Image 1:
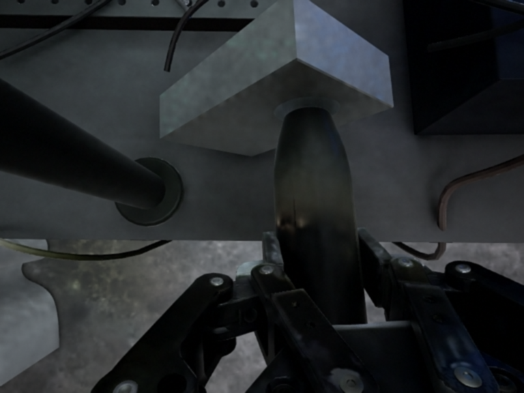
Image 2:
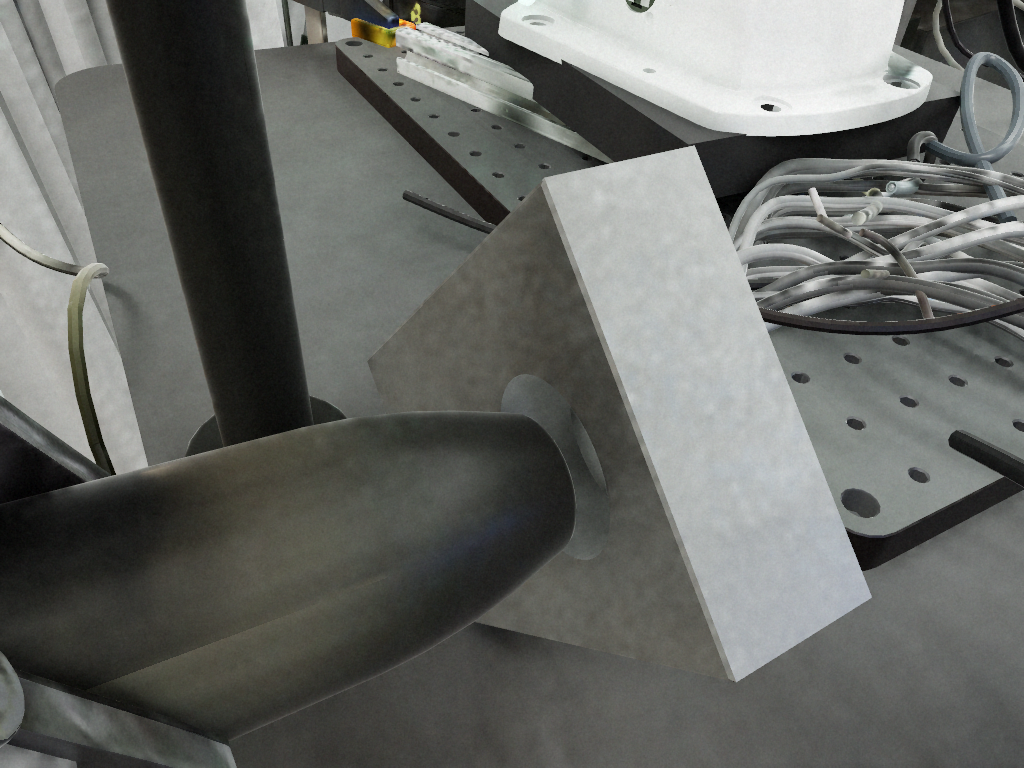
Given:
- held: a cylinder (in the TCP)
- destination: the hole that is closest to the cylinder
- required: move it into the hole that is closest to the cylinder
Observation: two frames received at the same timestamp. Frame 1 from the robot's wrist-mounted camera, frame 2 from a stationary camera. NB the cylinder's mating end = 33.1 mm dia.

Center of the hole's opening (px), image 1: (306, 110)
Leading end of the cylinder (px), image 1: (306, 116)
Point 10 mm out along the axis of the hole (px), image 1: (307, 129)
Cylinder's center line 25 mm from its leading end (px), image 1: (310, 161)
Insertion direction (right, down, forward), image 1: [-0.05, -0.99, 0.14]
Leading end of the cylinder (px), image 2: (539, 480)
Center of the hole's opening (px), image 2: (550, 467)
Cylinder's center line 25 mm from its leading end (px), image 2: (408, 525)
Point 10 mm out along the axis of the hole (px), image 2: (501, 487)
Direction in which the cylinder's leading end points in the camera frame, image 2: [0.85, -0.22, 0.48]
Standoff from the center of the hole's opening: 2 mm
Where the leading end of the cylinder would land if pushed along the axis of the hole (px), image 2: (550, 476)
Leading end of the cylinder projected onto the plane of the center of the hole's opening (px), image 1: (306, 112)

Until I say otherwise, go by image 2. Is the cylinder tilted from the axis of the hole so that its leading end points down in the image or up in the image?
Down

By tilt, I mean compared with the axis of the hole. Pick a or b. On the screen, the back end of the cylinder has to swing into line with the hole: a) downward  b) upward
a

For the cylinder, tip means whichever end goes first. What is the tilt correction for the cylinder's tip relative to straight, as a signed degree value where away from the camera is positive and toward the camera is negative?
-4°

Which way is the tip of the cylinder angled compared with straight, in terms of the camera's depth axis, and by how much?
Away from the camera, 4°

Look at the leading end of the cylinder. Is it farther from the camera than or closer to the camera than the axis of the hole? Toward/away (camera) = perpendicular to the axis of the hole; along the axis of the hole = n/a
Farther

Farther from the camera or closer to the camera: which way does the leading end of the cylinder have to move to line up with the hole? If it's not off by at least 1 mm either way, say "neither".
Closer
